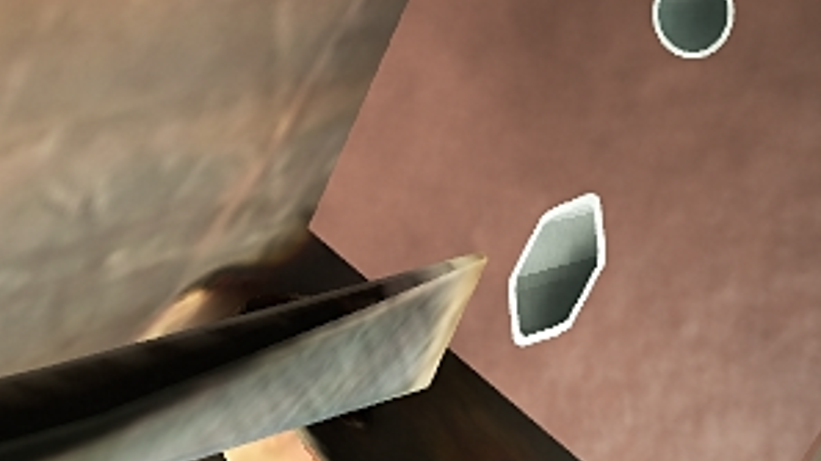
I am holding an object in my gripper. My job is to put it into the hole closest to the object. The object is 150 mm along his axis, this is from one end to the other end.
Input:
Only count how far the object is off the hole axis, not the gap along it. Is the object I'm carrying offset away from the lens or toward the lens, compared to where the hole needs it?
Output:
It's offset toward the lens.
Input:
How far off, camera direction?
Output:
4.7 mm too close to the camera.
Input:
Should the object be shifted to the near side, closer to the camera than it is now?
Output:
No
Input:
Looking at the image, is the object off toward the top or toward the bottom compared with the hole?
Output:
It's off toward the bottom of the image.
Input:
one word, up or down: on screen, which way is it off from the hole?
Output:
down
